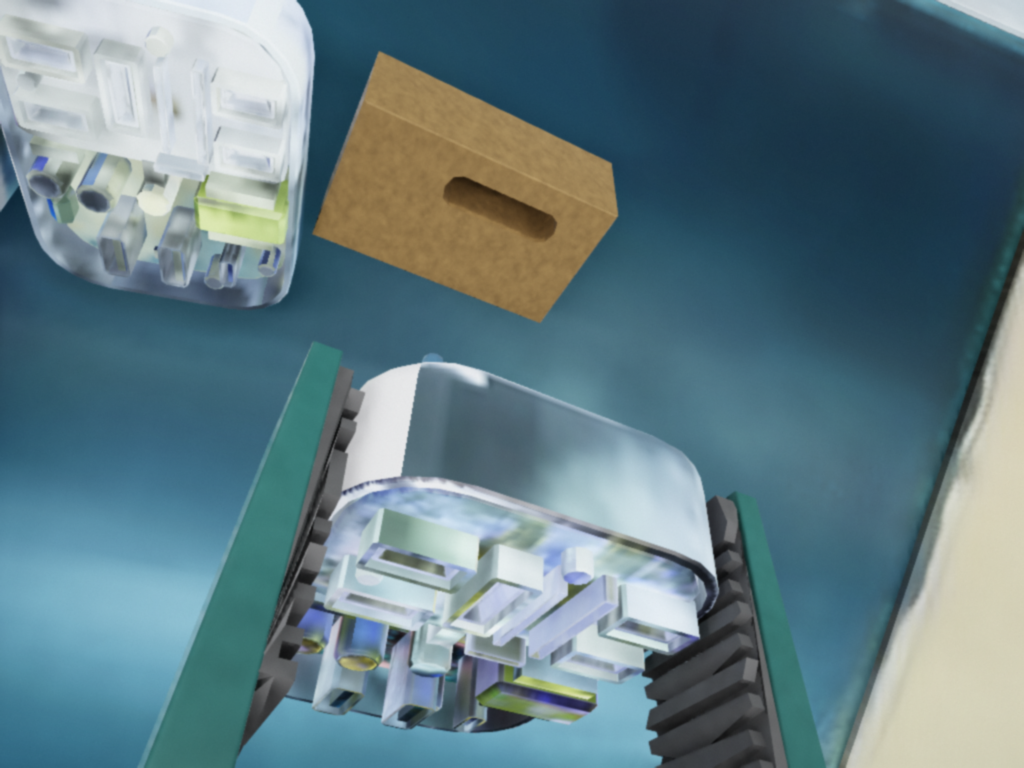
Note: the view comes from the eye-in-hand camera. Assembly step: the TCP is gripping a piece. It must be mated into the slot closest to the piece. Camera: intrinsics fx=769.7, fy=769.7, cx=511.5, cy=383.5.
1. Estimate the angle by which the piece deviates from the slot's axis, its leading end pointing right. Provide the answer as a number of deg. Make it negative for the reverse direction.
1.3
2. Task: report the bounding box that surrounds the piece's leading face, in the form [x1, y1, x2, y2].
[421, 347, 526, 396]
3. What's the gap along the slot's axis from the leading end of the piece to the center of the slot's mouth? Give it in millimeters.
33 mm
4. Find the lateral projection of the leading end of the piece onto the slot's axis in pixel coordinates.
[495, 309]
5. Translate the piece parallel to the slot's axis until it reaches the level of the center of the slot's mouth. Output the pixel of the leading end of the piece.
[482, 272]
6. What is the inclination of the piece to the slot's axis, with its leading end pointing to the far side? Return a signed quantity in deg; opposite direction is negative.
-0.8
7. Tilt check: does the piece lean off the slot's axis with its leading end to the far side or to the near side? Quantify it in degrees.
near side, 0.8°
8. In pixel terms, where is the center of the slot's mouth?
[500, 210]
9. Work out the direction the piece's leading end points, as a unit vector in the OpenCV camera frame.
[0.04, -0.74, 0.67]
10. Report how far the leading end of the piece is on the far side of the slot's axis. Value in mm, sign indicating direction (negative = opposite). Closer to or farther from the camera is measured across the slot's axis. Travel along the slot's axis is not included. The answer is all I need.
18
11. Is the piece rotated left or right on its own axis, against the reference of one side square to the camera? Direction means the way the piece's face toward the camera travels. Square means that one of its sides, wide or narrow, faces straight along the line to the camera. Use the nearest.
right
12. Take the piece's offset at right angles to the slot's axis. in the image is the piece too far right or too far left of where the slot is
too far left
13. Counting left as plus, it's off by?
3 mm
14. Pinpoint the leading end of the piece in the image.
[474, 372]
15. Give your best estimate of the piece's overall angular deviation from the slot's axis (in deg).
1.5°
